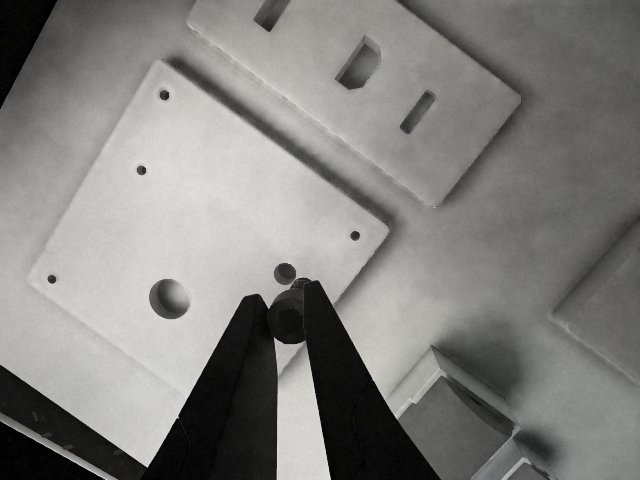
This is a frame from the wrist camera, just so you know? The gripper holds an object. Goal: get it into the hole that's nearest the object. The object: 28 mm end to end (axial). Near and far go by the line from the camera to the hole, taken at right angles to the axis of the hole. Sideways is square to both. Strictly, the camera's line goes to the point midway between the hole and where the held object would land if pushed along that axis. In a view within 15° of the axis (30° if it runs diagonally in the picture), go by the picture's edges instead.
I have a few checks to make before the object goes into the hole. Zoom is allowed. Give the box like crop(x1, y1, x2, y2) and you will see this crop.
crop(230, 210, 370, 350)
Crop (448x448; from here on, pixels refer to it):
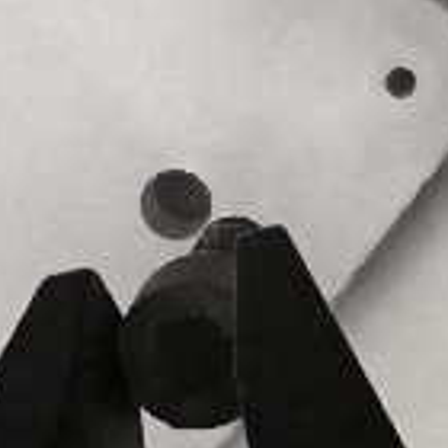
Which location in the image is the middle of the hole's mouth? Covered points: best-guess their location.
[176, 205]
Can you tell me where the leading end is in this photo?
[235, 253]
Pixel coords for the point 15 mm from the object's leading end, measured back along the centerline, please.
[215, 302]
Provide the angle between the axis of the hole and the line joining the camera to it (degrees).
17°
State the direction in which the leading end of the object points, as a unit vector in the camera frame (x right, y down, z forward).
[0.08, -0.18, 0.98]
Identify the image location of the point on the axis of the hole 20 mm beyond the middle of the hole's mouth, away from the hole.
[146, 249]
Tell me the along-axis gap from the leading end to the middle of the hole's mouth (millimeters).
31.3 mm
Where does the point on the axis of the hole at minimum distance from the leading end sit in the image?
[125, 280]
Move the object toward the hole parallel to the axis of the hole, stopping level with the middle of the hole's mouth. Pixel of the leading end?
[266, 182]
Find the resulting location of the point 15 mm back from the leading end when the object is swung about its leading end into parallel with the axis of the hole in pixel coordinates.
[215, 301]
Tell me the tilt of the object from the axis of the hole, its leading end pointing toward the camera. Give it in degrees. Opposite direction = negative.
0
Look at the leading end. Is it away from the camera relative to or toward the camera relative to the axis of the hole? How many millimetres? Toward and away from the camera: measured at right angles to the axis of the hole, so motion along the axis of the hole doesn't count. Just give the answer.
toward, 8.1 mm
